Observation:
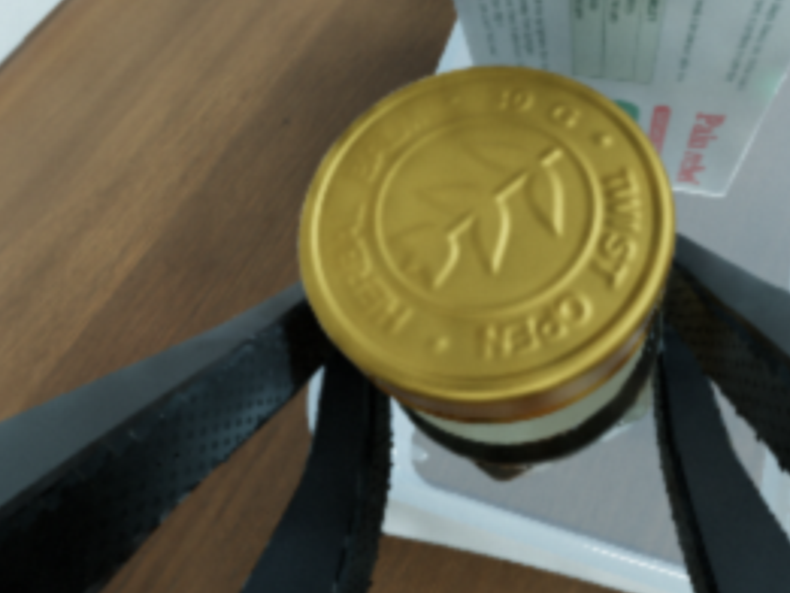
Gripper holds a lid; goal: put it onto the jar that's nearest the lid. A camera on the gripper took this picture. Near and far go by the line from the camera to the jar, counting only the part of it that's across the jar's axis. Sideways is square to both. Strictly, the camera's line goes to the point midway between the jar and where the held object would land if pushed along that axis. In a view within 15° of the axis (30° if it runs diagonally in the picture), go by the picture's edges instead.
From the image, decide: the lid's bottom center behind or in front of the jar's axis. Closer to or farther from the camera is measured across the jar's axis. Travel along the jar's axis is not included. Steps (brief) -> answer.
Bottom at [494, 248], jar at [507, 292]
Gap along the axis ≈ 5.0 mm
Pushed straight on, it lands at [500, 262]
Its miss has a component of 30.2 px away from the viewer
Scale that way ≈ 7.54 px/mm
Offset = 30.2 / 7.54 = 4.0 mm
So: Behind
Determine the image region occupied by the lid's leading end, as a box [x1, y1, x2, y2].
[326, 112, 667, 425]
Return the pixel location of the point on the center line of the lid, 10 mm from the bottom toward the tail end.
[483, 207]
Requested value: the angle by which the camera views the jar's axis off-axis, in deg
18°
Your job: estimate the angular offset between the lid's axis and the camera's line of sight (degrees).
26°
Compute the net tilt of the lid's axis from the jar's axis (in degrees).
4°
